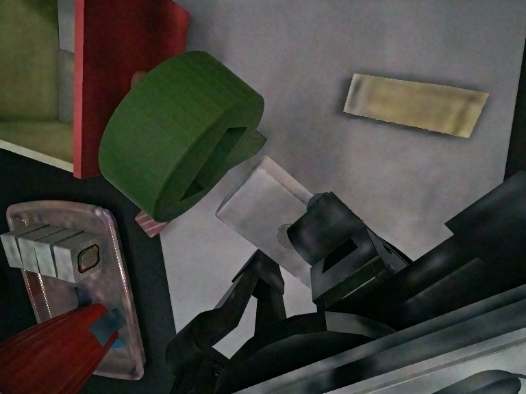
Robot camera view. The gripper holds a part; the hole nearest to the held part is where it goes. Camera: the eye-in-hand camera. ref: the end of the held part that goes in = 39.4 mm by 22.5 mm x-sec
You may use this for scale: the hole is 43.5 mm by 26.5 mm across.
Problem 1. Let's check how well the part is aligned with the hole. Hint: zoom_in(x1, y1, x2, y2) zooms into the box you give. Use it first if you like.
zoom_in(160, 90, 330, 260)
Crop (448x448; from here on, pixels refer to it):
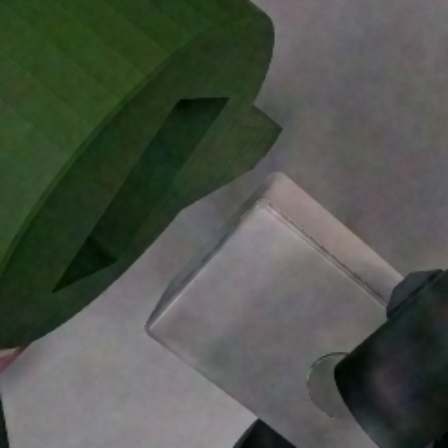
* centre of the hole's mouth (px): (143, 192)
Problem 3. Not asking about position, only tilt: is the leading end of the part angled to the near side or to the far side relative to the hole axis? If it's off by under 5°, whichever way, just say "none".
near side
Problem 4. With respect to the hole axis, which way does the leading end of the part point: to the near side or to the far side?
near side
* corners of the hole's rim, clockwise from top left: (178, 99), (231, 96), (117, 261), (49, 295)
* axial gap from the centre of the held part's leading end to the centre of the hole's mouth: 13 mm
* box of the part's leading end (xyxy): [139, 164, 273, 330]
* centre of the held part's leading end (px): (207, 245)
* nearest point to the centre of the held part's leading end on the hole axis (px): (198, 238)
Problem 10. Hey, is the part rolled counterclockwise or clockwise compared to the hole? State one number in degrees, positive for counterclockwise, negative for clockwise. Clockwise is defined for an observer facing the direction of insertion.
1.3
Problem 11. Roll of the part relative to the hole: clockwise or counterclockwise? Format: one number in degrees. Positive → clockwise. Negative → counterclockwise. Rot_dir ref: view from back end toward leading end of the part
-1.3
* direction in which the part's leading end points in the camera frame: [-0.76, -0.63, -0.19]
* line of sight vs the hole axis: 75.5°
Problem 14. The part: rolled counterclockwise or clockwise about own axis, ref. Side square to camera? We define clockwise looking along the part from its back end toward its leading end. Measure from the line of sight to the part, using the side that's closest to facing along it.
counterclockwise
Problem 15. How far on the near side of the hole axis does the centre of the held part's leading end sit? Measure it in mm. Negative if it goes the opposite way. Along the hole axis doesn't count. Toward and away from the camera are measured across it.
-16
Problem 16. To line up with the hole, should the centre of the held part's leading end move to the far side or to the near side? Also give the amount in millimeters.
16 mm to the near side
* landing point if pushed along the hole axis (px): (159, 204)
